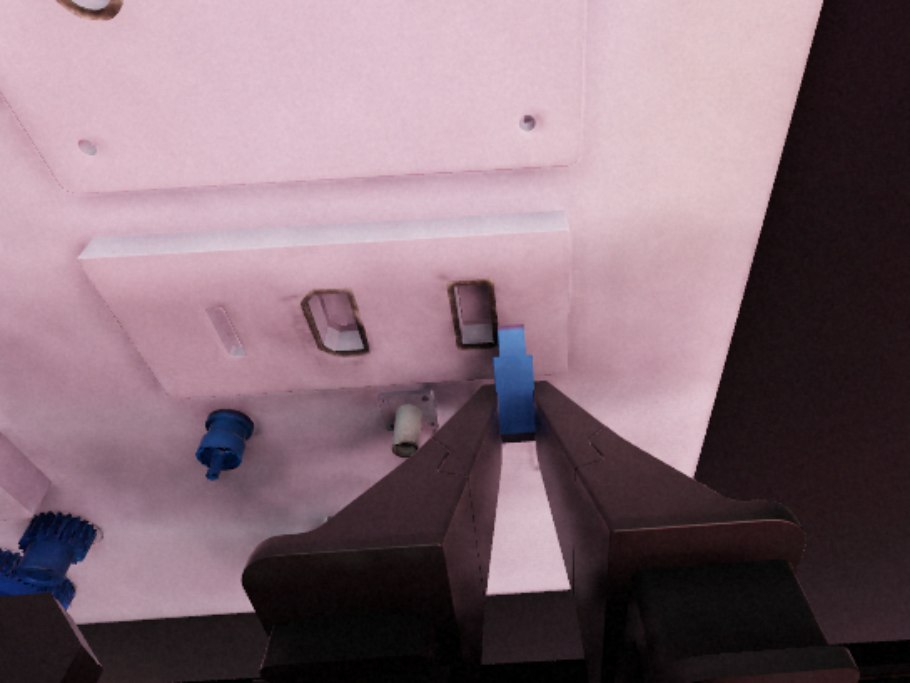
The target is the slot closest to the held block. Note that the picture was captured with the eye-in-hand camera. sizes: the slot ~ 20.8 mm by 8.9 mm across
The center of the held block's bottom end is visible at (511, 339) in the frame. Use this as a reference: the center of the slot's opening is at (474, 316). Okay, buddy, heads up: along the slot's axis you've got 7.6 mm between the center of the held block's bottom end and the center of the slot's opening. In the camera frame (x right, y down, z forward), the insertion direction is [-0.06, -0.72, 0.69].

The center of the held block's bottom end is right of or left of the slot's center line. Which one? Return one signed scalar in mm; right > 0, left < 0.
9.6

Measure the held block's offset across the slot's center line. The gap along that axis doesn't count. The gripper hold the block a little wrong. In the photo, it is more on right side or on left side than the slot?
Right side

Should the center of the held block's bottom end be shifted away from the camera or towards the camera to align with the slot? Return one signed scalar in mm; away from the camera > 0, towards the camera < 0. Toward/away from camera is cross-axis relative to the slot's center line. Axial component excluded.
-1.5

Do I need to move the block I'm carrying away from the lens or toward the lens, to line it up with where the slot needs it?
I need to move it toward the lens.

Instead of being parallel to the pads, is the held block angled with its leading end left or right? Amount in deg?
0°

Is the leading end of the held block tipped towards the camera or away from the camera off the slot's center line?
towards

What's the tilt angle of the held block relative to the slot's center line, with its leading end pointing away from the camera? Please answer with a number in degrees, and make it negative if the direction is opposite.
-25

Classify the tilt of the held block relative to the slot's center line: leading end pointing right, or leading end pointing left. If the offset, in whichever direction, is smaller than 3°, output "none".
none

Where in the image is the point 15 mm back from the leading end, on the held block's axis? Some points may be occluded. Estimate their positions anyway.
(515, 393)

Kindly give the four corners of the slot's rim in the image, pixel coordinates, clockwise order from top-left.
(453, 286), (488, 284), (494, 344), (462, 346)

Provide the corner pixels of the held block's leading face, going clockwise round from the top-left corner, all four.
(497, 325), (523, 323), (524, 351), (501, 352)

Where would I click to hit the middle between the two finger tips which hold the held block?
(518, 393)

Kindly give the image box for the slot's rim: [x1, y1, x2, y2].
[453, 284, 494, 346]

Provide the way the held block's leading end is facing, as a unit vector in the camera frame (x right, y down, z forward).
[-0.07, -0.94, 0.32]

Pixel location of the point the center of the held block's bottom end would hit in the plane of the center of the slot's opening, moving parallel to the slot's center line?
(510, 319)
